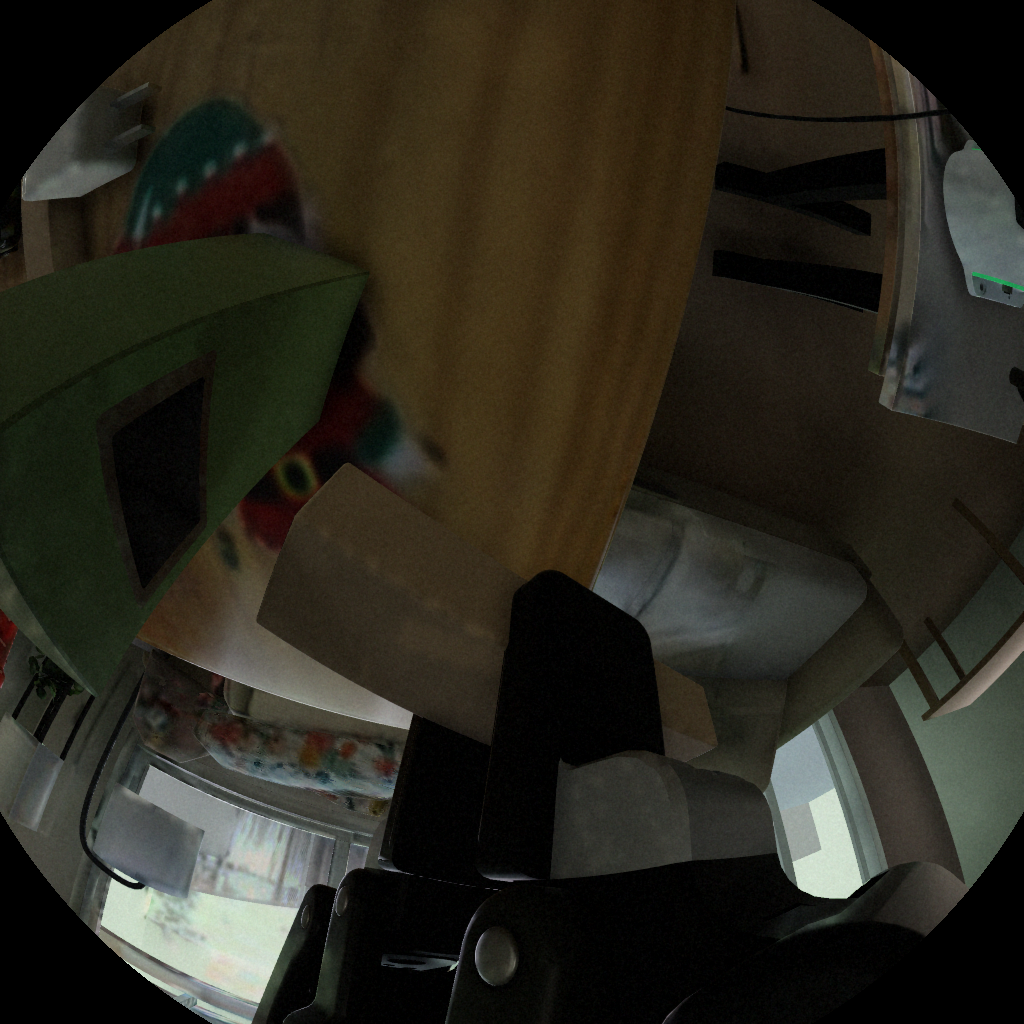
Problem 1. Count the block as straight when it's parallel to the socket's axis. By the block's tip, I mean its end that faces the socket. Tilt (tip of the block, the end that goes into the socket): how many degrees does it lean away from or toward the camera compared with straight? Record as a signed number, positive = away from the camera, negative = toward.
-4°
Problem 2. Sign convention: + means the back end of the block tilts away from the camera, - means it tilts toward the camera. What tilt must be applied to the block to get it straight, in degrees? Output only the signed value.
-4
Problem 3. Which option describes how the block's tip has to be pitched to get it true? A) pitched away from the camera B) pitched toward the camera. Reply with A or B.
A
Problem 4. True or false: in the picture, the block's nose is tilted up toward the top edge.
True
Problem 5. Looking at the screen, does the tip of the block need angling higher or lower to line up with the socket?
Lower
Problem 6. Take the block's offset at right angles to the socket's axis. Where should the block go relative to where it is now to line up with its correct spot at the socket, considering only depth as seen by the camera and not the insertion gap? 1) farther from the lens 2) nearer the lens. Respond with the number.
2
